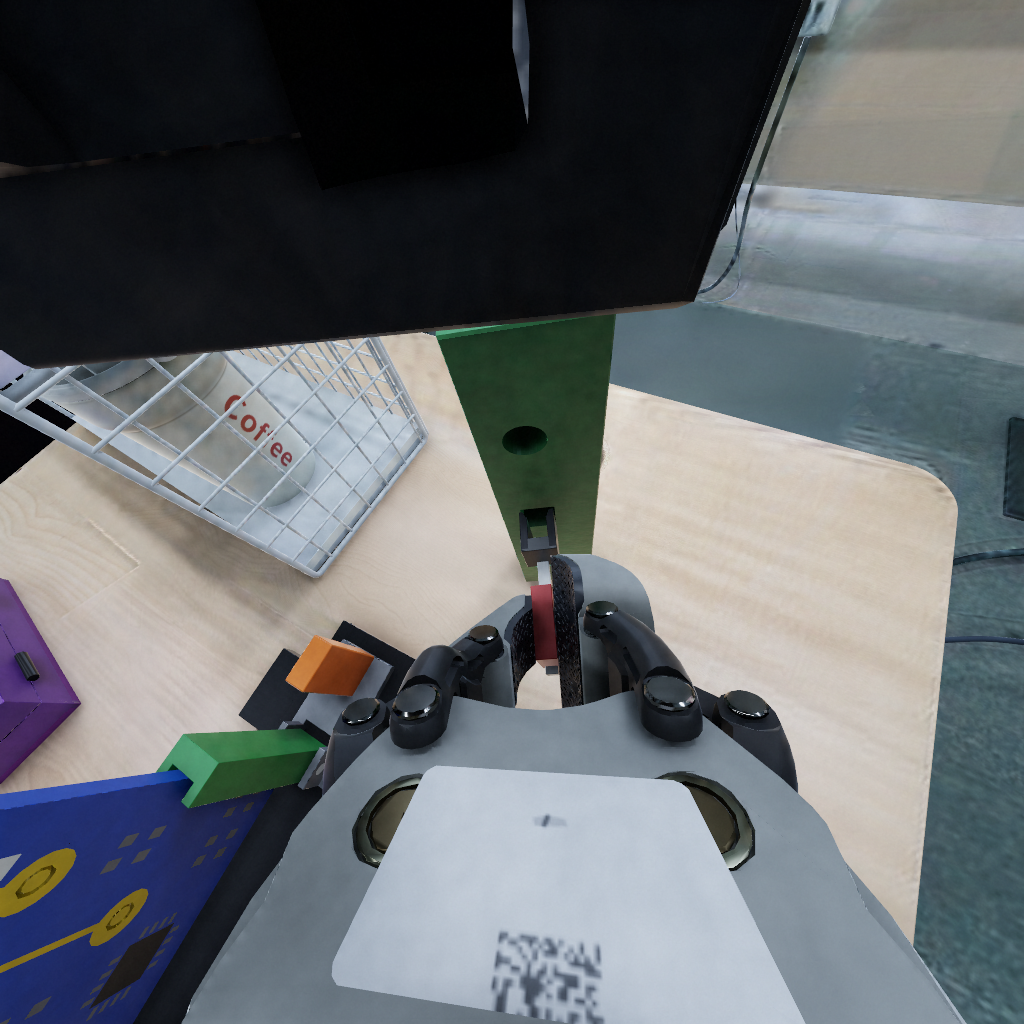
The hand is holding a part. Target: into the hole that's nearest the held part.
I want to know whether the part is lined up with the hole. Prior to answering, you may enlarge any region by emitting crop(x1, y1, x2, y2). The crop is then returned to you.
crop(410, 380, 680, 650)
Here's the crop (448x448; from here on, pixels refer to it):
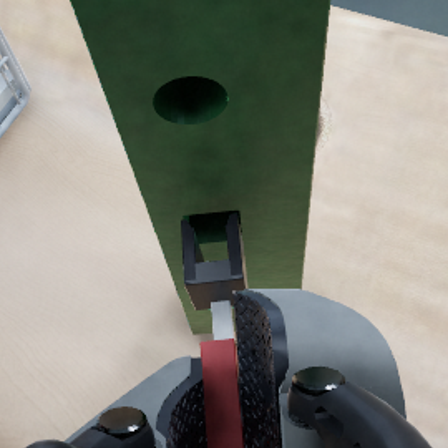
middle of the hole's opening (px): (213, 228)
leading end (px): (213, 231)
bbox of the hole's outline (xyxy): [182, 209, 242, 244]
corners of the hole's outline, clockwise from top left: (182, 215), (239, 209), (242, 239), (190, 244)
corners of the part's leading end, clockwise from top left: (180, 219), (236, 212), (243, 242), (191, 249)
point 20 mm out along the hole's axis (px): (218, 291)
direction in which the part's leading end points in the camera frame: [-0.04, -0.87, 0.49]
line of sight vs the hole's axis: 63°
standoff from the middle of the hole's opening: 7 mm
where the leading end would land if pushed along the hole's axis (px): (211, 210)
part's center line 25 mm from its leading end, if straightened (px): (219, 318)

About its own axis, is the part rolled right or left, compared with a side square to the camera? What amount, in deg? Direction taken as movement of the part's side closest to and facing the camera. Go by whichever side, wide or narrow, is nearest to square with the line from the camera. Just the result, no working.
5° left

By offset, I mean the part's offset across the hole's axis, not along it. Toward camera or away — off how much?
11 mm toward the camera.

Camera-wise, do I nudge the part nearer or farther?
farther

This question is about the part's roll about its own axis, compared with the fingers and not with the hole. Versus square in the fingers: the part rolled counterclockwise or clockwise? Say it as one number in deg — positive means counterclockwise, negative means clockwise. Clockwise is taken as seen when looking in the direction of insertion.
5
